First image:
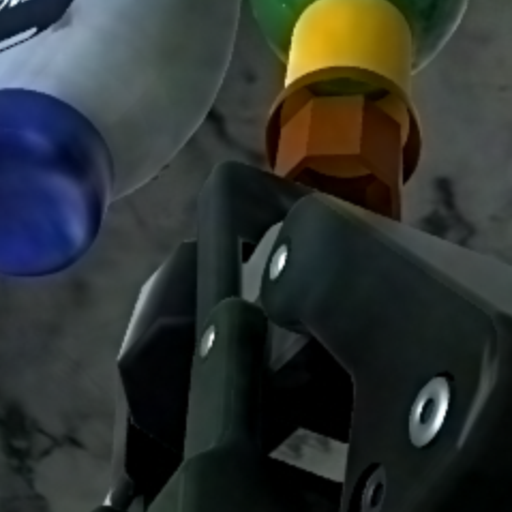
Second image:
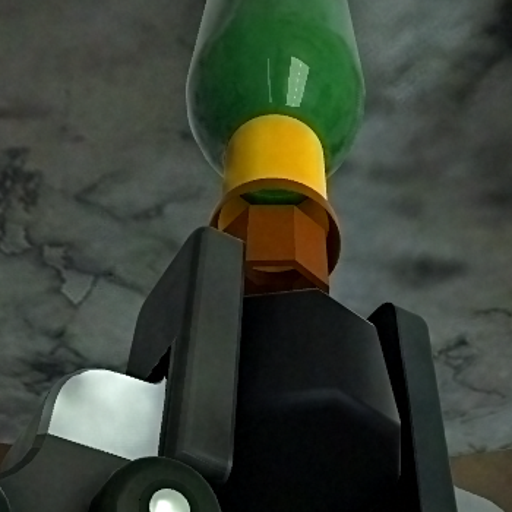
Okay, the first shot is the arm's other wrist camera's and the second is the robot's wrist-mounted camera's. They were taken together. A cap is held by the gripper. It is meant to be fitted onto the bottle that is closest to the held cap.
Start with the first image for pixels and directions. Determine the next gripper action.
Tilt the cap's back end 4° farther from the camera, pivoting on its leading end. Shift the cap 13.7 mm right. Then guide it straight on.
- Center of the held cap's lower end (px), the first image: [233, 304]
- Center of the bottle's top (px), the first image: [336, 207]
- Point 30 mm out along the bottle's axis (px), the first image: [325, 326]
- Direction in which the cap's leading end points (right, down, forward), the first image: [0.19, -0.53, 0.83]
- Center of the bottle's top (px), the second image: [272, 306]
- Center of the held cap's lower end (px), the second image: [285, 357]
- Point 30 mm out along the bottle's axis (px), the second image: [270, 433]
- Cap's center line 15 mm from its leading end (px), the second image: [294, 437]
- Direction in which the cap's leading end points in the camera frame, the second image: [-0.09, -0.55, 0.83]
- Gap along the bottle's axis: 28.2 mm
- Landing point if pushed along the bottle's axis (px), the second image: [285, 244]
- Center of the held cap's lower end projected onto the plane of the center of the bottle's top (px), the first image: [253, 196]
